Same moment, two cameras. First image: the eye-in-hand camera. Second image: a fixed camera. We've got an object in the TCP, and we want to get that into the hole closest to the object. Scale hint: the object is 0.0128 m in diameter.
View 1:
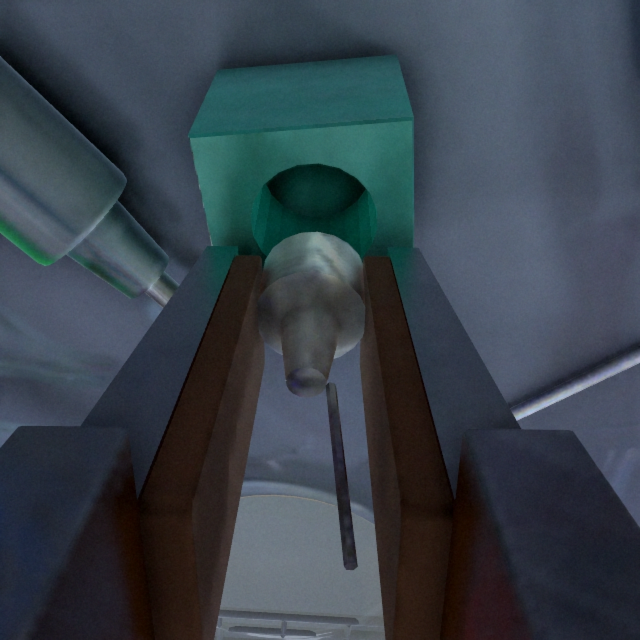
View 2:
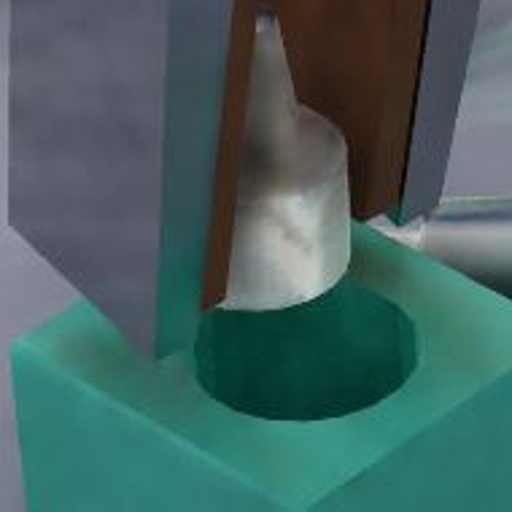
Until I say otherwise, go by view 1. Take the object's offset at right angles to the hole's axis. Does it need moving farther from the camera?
No.
